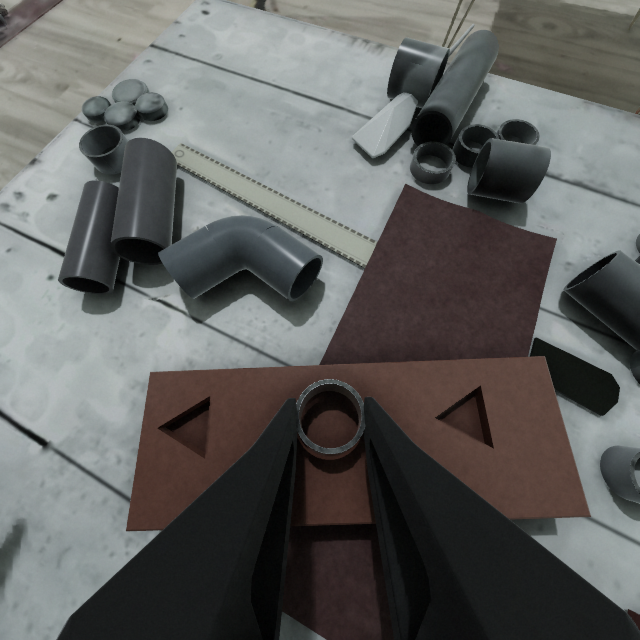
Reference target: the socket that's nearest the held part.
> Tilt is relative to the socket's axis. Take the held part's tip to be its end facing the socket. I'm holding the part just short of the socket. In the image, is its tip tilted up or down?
Down
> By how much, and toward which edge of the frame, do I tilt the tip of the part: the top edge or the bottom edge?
11.1° toward the top edge
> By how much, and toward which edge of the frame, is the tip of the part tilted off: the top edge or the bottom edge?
11.1° toward the bottom edge
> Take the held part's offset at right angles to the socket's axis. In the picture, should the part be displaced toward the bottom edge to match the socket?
Yes
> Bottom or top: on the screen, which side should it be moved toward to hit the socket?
bottom
